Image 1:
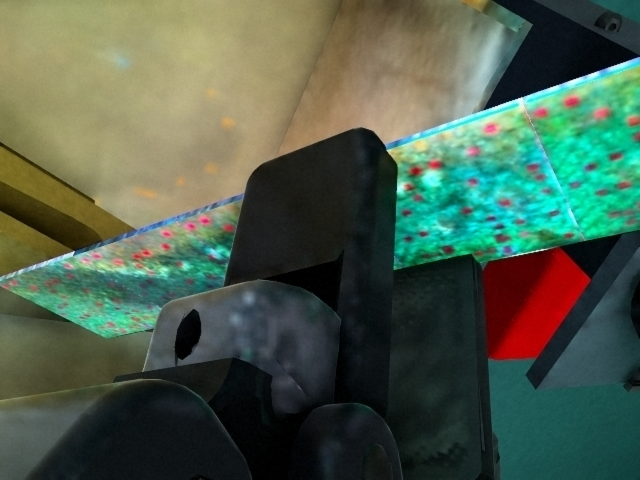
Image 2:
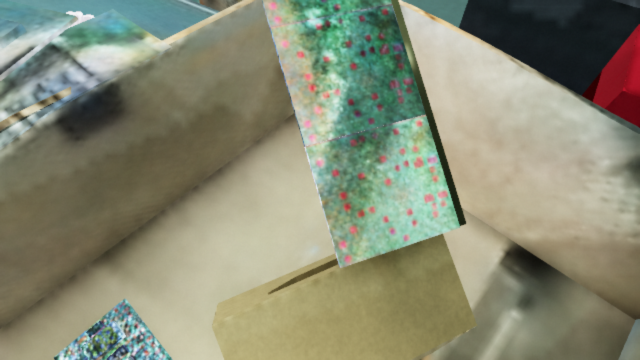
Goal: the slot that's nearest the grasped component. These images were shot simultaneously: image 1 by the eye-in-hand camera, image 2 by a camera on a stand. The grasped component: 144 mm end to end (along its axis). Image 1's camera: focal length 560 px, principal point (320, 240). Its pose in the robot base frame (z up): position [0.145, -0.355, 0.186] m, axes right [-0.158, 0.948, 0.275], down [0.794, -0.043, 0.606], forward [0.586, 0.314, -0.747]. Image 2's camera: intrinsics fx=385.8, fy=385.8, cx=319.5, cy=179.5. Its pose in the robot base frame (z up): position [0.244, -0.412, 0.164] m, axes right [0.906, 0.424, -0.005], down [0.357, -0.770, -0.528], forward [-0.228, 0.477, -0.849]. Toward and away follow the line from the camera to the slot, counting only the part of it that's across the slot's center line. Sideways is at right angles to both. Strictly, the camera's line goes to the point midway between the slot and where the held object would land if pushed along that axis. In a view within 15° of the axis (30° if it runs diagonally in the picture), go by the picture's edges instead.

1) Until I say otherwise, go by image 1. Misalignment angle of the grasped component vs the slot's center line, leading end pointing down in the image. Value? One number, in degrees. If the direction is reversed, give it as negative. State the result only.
-3
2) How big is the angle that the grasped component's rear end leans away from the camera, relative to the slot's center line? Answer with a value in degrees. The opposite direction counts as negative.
4
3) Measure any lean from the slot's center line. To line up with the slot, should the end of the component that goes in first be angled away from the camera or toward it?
away
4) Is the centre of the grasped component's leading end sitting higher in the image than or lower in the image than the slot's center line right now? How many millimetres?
24 mm lower
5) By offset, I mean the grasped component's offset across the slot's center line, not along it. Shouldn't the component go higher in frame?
Yes
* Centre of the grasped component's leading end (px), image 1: (62, 308)
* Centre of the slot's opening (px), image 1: (33, 211)
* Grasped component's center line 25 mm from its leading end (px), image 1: (131, 290)
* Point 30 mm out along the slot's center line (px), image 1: (101, 174)
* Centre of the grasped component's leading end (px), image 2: (405, 244)
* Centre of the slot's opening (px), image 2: (330, 264)
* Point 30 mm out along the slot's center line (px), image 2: (292, 162)
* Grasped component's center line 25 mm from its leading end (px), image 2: (374, 143)
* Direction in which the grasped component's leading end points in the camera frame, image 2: [0.28, 0.96, -0.04]
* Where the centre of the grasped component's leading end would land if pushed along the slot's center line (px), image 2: (407, 251)
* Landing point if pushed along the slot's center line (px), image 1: (59, 309)
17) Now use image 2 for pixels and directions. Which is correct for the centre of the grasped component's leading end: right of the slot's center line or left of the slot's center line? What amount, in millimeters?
20 mm right
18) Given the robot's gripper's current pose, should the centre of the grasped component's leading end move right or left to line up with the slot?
Left
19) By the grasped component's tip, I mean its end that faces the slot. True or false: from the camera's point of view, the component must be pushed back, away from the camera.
True
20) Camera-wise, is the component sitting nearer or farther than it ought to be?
nearer
